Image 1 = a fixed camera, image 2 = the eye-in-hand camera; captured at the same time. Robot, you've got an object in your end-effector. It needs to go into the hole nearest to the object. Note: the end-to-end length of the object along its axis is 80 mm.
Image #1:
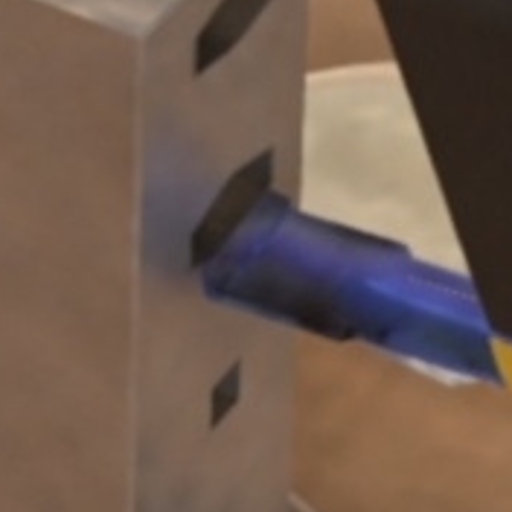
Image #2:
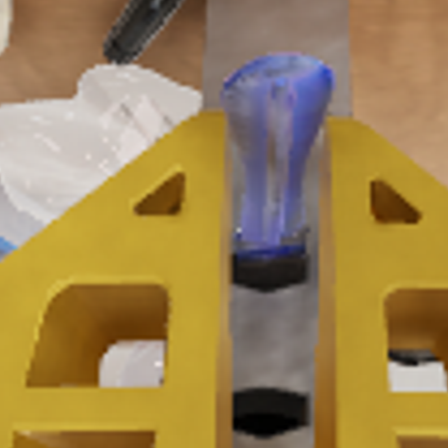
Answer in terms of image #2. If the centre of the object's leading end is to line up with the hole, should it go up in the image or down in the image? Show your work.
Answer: Leading end at [271, 250], hole at [265, 270]
Gap along the axis ≈ 0.8 mm
Pushed straight in, it lands at [271, 252]
Its miss has a component of 18.4 px up in the image
Scale that way ≈ 6.27 px/mm
Offset = 18.4 / 6.27 = 2.9 mm
So: down
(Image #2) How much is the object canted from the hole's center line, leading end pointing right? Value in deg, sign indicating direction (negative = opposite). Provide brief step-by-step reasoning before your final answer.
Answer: Leading end at [271, 250]
50 mm back along its center line: [276, 166]
If it were straight, that would be at [275, 142]
The difference has a component of 0.6 px right
At about 8.46 px/mm, that's 0.6 / 8.46 = 0.1 mm
Its tail end leans asin(0.1 / 50) = 0° that way
So: 0
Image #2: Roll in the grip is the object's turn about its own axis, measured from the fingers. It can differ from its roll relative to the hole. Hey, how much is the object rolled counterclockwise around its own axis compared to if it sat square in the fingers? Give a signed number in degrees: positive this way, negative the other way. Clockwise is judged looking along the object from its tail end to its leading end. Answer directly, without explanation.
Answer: 7
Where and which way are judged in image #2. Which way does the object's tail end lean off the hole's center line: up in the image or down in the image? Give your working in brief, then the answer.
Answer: Leading end at [271, 250]
50 mm back along its center line: [276, 166]
If it were straight, that would be at [275, 142]
The difference has a component of 24.0 px down in the image
At about 8.2 px/mm, that's 24.0 / 8.2 = 2.9 mm
Its tail end leans asin(2.9 / 50) = 3° that way, so its leading end points up in the image
So: down
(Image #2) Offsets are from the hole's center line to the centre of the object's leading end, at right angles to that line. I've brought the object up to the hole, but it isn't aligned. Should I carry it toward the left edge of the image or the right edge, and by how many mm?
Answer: The left edge, 0.8 mm
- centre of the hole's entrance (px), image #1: [231, 206]
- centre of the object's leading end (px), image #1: [234, 242]
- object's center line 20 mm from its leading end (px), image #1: [446, 315]
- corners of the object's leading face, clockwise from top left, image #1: [266, 186], [269, 211], [201, 299], [198, 274]
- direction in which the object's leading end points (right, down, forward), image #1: [-0.86, -0.28, 0.42]
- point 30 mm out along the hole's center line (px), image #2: [267, 217]
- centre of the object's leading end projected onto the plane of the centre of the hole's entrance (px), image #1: [225, 239]
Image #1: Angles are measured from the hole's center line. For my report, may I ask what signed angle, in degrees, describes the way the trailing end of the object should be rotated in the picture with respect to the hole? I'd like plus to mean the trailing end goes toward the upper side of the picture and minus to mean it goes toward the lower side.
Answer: -2°
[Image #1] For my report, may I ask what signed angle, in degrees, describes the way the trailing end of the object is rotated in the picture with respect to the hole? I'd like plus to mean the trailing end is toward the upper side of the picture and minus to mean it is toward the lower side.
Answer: +2°
